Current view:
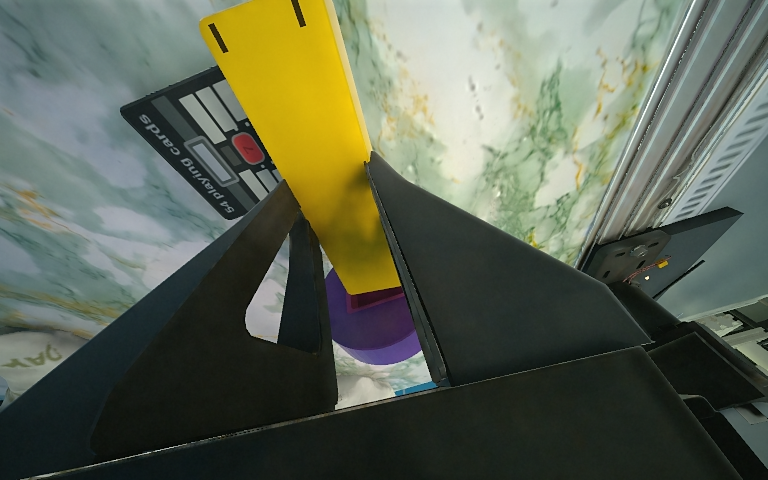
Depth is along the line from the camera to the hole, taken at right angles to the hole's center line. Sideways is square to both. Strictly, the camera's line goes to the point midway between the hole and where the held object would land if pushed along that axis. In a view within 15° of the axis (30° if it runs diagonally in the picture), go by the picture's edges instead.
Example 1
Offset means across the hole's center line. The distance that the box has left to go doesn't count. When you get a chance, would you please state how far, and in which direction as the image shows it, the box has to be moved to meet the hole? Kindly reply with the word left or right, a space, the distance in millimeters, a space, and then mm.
left 2.7 mm
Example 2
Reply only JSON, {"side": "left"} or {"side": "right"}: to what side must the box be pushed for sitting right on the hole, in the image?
{"side": "left"}
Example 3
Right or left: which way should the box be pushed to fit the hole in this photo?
It should be pushed to the left.
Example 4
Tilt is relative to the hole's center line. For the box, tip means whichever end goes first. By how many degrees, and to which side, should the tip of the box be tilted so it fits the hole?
4.5° to the right
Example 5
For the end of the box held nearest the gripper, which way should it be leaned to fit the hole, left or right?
left
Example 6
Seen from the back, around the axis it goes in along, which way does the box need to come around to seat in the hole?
Counterclockwise
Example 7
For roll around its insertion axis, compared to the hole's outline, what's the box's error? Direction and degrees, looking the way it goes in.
Clockwise 6.7°
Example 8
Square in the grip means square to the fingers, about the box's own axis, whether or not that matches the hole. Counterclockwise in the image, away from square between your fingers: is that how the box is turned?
No
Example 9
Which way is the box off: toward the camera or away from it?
Toward the camera, 6.4 mm.
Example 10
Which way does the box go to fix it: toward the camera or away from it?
Away from the camera, 6.4 mm.
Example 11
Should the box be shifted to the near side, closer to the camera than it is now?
No
